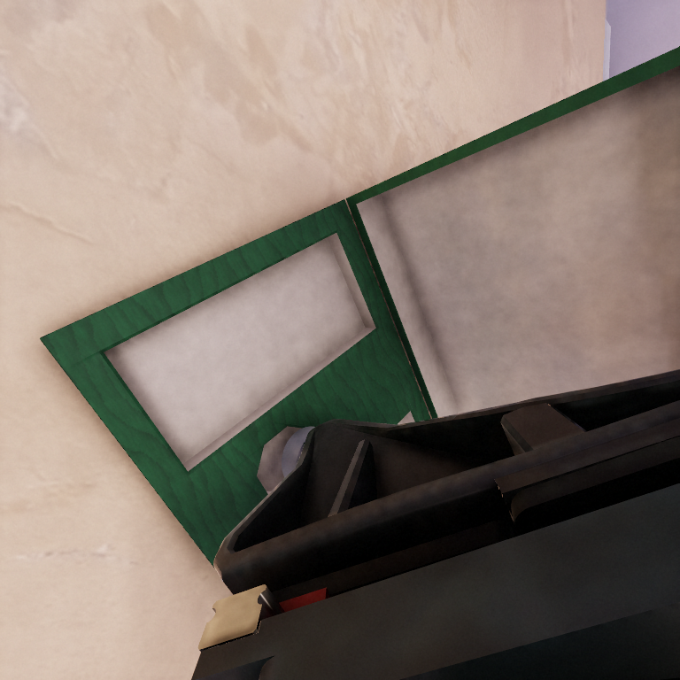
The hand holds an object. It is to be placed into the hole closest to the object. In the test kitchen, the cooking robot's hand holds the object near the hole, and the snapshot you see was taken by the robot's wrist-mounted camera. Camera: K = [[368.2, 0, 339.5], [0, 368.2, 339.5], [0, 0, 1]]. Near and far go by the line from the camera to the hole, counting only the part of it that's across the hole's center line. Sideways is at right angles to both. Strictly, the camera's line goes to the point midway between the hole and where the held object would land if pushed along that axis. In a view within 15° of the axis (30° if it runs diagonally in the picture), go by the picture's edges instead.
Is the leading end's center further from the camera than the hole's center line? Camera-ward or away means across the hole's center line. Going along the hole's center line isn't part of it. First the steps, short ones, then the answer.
Leading end at [307, 457], hole at [292, 463]
Gap along the axis ≈ 2.2 mm
Pushed straight in, it lands at [304, 456]
Its miss has a component of 7.2 px further from the camera
Scale that way ≈ 1.93 px/mm
Offset = 7.2 / 1.93 = 3.7 mm
Answer: yes
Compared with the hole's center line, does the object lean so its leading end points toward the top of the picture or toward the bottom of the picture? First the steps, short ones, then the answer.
Leading end at [307, 457]
10 mm back along its center line: [321, 461]
If it were straight, that would be at [320, 464]
The difference has a component of 3.1 px toward the top of the picture
At about 2.64 px/mm, that's 3.1 / 2.64 = 1.2 mm
Its back end leans asin(1.2 / 10) = 7° that way, so its leading end points toward the bottom of the picture
Answer: down
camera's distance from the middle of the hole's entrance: 16.2 cm
